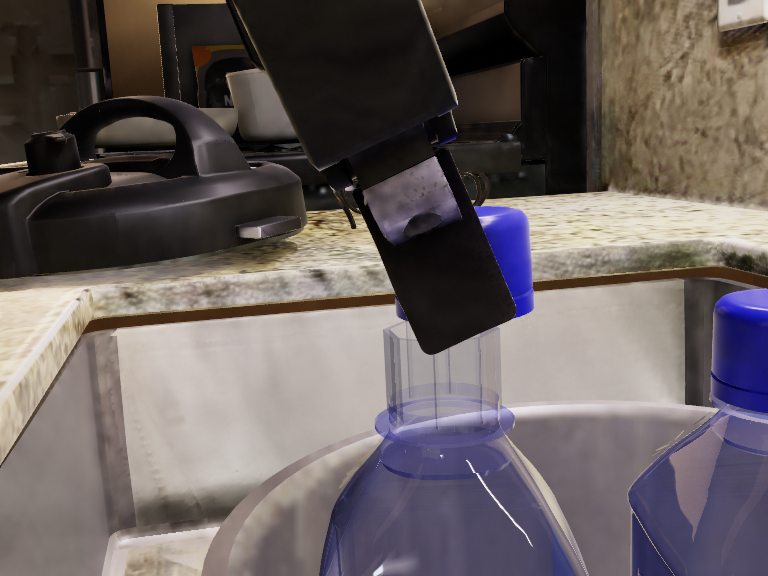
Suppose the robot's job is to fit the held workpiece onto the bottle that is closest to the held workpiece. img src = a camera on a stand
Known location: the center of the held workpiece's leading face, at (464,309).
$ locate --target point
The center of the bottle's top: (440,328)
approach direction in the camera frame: [0.05, 0.98, 0.18]
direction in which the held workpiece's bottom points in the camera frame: [0.07, 0.98, 0.18]
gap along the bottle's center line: 3 mm
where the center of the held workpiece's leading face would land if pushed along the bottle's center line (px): (465,322)
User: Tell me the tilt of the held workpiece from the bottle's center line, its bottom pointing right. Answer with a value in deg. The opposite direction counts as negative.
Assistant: 1.1
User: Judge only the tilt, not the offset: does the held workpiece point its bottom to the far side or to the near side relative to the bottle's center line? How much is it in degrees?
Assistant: far side, 0.2°
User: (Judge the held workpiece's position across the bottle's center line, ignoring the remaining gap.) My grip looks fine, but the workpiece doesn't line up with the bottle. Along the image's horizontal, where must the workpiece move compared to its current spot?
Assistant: To the left of it.
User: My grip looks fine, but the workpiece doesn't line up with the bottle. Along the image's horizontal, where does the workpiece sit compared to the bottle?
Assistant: To the right of it.
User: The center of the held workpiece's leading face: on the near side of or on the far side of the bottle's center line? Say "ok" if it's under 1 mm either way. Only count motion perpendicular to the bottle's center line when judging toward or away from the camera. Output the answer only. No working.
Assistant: far side
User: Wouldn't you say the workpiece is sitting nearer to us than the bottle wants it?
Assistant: No
